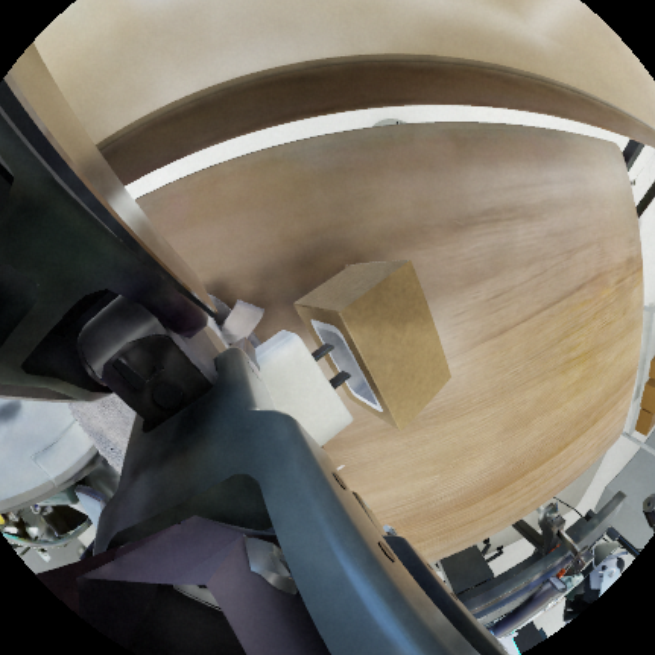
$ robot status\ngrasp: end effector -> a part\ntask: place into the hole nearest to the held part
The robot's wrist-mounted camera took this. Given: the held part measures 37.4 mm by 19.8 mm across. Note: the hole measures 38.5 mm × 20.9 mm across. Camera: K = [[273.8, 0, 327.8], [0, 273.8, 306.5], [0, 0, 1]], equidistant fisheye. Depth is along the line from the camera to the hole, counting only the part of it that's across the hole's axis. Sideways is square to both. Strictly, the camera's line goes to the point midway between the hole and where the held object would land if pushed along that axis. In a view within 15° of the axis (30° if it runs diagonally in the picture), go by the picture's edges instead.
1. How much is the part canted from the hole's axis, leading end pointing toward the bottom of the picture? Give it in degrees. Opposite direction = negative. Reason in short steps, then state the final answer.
Leading end at [338, 359]
20 mm back along its center line: [293, 394]
If it were straight, that would be at [293, 394]
The difference has a component of 0.5 px toward the top of the picture
At about 2.96 px/mm, that's 0.5 / 2.96 = 0.2 mm
Its back end leans asin(0.2 / 20) = 1° that way, so its leading end points toward the bottom of the picture
Answer: 1
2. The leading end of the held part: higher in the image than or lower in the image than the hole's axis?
Higher
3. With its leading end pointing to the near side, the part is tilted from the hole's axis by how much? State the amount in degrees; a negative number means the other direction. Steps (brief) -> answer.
If it were straight, the part would be seen about 74° from end-on
It's seen about 75° from end-on
Its back end leans 75 - 74 = 1° to the far side, so its leading end points to the near side
Answer: 1
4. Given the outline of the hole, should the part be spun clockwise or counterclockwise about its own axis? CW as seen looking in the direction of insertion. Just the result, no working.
Clockwise
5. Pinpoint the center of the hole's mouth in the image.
[347, 367]
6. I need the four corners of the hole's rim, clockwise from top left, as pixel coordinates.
[314, 326], [339, 334], [379, 407], [352, 391]
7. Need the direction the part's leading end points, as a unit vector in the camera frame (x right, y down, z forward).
[0.77, -0.54, 0.34]
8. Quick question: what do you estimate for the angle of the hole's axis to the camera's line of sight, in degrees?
74
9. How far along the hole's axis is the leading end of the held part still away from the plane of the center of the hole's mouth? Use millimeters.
5.0 mm
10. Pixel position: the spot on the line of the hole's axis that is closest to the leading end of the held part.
[338, 375]
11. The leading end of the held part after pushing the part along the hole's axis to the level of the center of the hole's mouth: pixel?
[349, 351]
